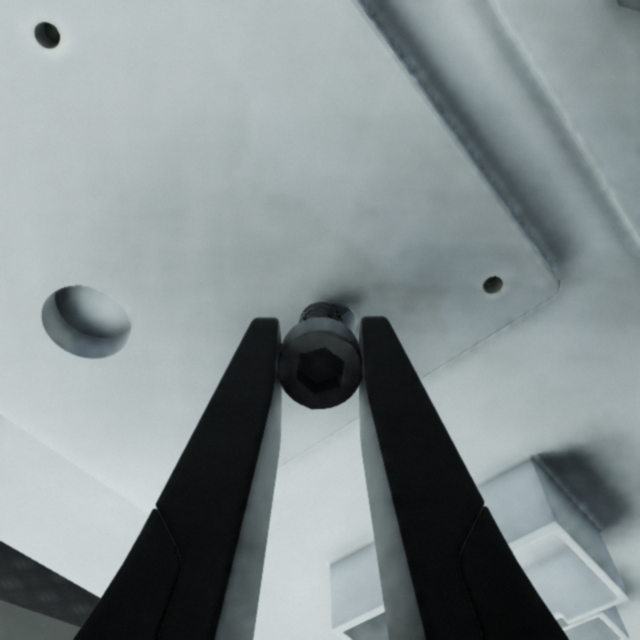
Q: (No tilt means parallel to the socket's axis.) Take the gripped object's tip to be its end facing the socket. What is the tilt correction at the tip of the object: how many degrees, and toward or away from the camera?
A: 18° toward the camera
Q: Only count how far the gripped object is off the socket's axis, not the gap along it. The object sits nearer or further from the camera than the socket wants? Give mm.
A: Nearer, 2.5 mm.
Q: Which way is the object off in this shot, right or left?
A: It's off to the left.
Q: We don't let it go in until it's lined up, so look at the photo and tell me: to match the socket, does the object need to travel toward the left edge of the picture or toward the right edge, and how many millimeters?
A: Toward the right edge, 2.6 mm
